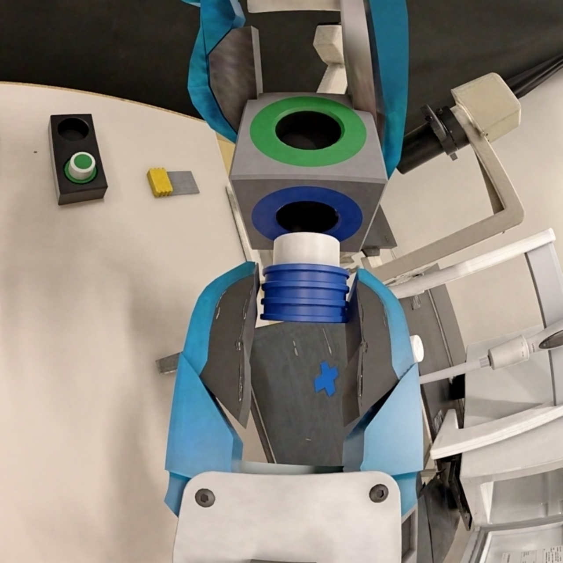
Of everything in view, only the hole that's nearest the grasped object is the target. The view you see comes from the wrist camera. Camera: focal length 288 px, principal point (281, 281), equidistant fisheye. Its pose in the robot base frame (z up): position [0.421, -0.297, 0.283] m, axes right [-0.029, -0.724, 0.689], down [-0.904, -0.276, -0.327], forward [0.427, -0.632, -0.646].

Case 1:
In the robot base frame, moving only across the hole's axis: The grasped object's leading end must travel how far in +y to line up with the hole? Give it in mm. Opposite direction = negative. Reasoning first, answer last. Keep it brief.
Move right ≈ 0.0 mm, along [-0.08, -0.67, 0.74]
Move away from the camera ≈ 3.0 mm, along [0.07, -0.74, -0.67]
y: 0.0 × -0.67 + 3.0 × -0.74 = -2.2 mm
=> -2.2

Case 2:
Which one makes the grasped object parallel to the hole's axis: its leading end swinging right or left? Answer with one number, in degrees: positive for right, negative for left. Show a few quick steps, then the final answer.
Leading end at (306, 241)
30 mm back along its center line: (304, 302)
If it were straight, that would be at (305, 300)
The difference has a component of 1.0 px left
At about 2.16 px/mm, that's 1.0 / 2.16 = 0.5 mm
Its tail end leans asin(0.5 / 30) = 1° that way, so its leading end points right
=> -1

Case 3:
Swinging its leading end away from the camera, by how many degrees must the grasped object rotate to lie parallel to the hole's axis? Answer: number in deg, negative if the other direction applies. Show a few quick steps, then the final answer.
Leading end at (306, 241)
30 mm back along its center line: (304, 302)
If it were straight, that would be at (305, 300)
The difference has a component of 4.5 px away from the camera
At about 0.63 px/mm, that's 4.5 / 0.63 = 7.1 mm
Its tail end leans asin(7.1 / 30) = 14° that way, so its leading end points towards the camera
=> 14

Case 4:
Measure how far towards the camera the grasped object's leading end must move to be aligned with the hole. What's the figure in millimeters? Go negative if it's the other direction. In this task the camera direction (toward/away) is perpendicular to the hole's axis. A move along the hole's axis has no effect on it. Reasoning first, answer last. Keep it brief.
Leading end at (306, 241), hole at (306, 221)
Gap along the axis ≈ 13.6 mm
Pushed straight in, it lands at (307, 218)
Its miss has a component of 3.2 px towards the camera
Scale that way ≈ 1.05 px/mm
Offset = 3.2 / 1.05 = 3.0 mm
=> -3.0

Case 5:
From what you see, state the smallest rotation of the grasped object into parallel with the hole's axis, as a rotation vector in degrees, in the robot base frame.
[1, 10, -9]

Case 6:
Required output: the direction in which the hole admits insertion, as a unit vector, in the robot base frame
[0.99, 0.00, 0.11]

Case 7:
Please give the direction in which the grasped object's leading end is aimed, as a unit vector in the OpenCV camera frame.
[0.04, -0.99, 0.12]

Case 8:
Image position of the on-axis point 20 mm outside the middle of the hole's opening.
(306, 255)
